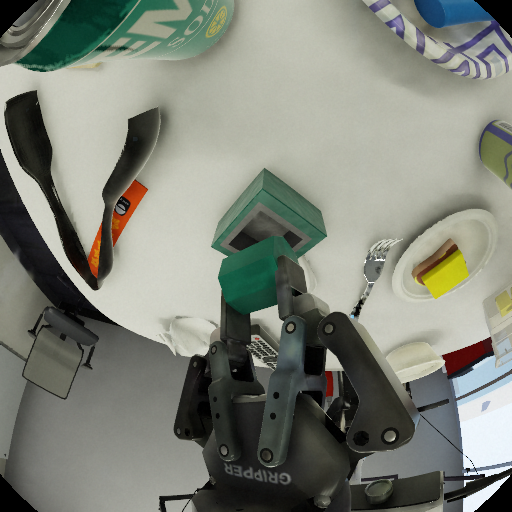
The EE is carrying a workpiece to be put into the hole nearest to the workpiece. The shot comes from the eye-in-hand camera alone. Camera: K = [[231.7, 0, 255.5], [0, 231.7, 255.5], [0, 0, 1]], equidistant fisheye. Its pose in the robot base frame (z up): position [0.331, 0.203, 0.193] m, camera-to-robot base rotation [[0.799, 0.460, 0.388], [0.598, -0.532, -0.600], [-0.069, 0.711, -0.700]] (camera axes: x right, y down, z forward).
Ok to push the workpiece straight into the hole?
No. Roll the workpiece 18.6 degrees counterclockwise, as seen from its tail end. Then guide it straight in.
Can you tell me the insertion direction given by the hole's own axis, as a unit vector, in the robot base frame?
[0.00, 0.00, -1.00]
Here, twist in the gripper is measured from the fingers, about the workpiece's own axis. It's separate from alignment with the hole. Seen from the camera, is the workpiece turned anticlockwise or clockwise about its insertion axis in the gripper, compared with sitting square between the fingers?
Clockwise
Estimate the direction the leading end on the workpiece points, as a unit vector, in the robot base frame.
[0.03, -0.01, -1.00]
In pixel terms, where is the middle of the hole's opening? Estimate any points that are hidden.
x=264, y=241
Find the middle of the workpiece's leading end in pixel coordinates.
x=264, y=255
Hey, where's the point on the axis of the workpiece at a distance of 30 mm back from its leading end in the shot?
x=261, y=288
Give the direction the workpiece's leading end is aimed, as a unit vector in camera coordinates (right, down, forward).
[0.09, -0.69, 0.72]
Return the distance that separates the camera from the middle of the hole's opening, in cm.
17.4 cm
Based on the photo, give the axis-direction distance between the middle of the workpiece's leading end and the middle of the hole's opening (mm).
15 mm
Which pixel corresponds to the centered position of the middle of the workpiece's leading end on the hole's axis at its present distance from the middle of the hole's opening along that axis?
x=263, y=255
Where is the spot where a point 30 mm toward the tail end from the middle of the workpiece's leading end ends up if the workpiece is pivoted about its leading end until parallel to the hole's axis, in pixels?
x=262, y=289
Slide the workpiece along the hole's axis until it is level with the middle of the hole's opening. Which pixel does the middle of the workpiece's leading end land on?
x=265, y=241
